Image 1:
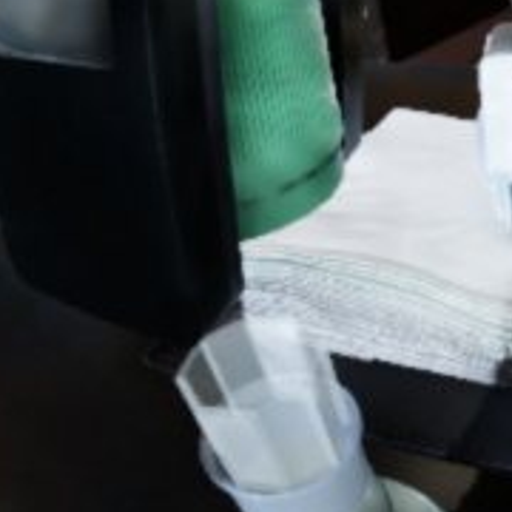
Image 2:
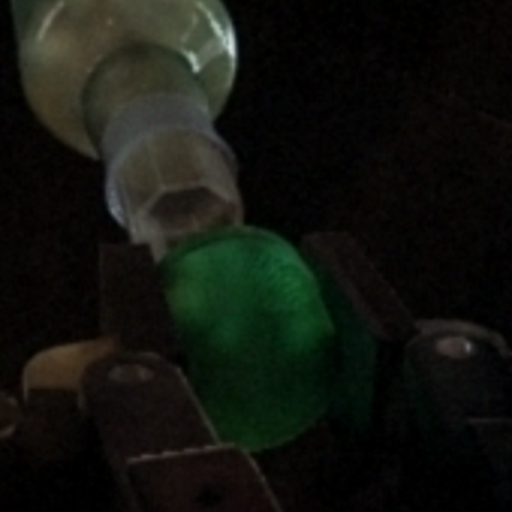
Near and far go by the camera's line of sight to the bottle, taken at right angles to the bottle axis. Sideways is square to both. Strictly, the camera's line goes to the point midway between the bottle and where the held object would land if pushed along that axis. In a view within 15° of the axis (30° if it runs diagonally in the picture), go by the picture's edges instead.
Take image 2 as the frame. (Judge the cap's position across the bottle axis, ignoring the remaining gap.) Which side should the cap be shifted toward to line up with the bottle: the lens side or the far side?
the far side

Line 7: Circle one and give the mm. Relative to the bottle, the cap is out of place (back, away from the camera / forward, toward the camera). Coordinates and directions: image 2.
Forward, toward the camera, 5.9 mm

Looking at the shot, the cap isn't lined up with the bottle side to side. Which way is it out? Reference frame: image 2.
Right

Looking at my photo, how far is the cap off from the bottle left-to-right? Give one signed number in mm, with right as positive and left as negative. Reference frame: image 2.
+2.2 mm

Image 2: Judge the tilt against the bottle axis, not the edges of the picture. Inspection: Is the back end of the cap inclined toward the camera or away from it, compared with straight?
The back end is inclined 3.4° toward the camera.
